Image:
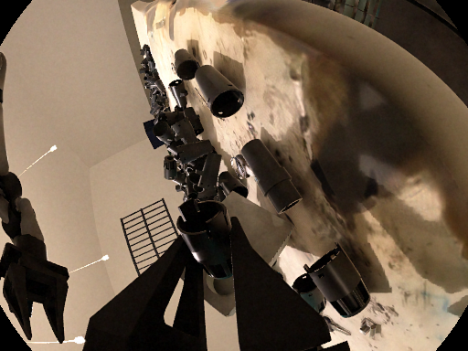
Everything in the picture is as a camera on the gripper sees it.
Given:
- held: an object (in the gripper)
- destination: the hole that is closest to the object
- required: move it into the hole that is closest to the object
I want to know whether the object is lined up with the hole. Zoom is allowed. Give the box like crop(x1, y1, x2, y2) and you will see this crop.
crop(160, 180, 300, 320)
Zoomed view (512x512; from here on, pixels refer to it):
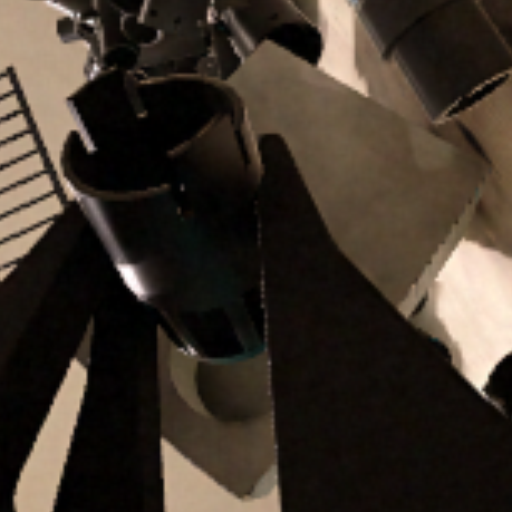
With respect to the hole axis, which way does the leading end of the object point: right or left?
right
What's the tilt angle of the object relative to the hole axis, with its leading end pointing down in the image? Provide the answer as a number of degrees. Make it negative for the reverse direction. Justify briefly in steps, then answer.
Leading end at (230, 310)
30 mm back along its center line: (170, 178)
If it were straight, that would be at (193, 250)
The difference has a component of 79.3 px up in the image
At about 7.22 px/mm, that's 79.3 / 7.22 = 11.0 mm
Its back end leans asin(11.0 / 30) = 22° that way, so its leading end points down in the image
So: 22
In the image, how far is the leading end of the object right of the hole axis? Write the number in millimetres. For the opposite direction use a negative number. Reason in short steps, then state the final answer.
Leading end at (230, 310), hole at (233, 359)
Gap along the axis ≈ 25.4 mm
Pushed straight in, it lands at (250, 340)
Its miss has a component of 16.4 px right
Scale that way ≈ 5.16 px/mm
Offset = 16.4 / 5.16 = 3.2 mm
So: 3.2
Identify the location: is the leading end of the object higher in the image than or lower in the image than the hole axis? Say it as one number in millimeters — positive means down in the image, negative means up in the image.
-3.9
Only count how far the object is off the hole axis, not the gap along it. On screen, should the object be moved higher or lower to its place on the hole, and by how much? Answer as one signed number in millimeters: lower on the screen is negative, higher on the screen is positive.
-3.9 mm
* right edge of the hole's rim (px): (300, 358)
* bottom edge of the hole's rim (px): (232, 422)
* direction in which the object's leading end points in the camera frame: [0.23, 0.87, 0.43]
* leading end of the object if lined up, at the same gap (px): (210, 333)
